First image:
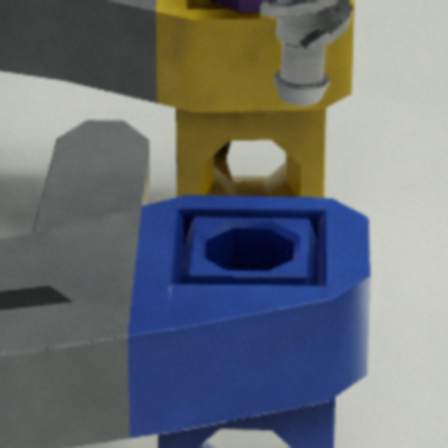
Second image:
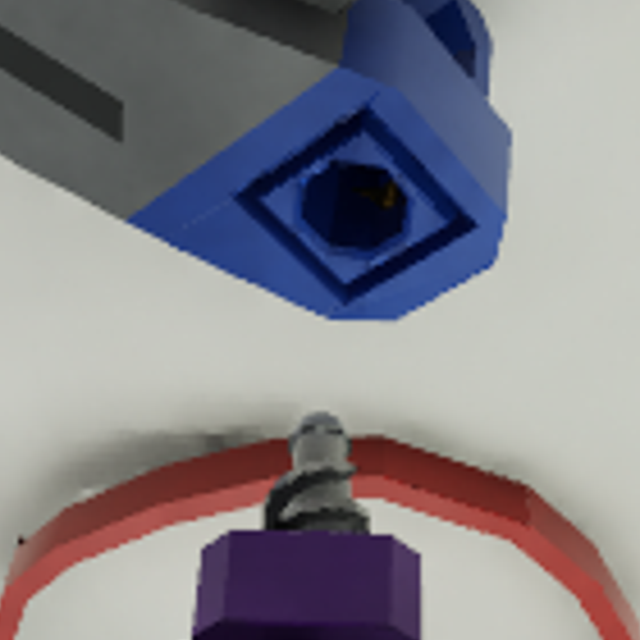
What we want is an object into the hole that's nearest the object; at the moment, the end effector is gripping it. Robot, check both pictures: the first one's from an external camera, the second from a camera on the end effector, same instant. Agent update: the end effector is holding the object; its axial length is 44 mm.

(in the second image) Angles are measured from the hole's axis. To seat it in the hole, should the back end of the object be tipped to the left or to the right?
left
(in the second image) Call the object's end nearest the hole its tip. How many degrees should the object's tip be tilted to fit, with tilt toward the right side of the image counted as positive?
4°
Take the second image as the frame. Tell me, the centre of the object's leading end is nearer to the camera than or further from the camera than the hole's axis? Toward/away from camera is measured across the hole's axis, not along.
further
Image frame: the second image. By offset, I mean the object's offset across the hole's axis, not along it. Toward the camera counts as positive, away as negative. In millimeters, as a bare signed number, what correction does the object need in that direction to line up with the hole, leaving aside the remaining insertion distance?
9.3
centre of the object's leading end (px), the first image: (300, 98)
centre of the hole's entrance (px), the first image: (249, 245)
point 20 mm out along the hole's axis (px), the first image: (250, 111)
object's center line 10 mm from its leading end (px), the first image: (305, 24)
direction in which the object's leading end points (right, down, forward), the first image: [-0.02, 0.87, 0.50]
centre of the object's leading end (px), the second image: (320, 427)
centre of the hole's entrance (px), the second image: (353, 211)
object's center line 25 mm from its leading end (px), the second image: (310, 611)
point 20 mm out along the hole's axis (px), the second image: (333, 331)
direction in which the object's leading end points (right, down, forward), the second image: [0.04, -0.79, 0.61]
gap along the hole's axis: 25.2 mm
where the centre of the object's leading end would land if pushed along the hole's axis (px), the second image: (345, 274)
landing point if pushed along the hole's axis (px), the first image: (297, 271)
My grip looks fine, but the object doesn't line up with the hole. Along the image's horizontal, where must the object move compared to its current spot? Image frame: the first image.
To the left of it.
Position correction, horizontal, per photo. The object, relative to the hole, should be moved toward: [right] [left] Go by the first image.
Left
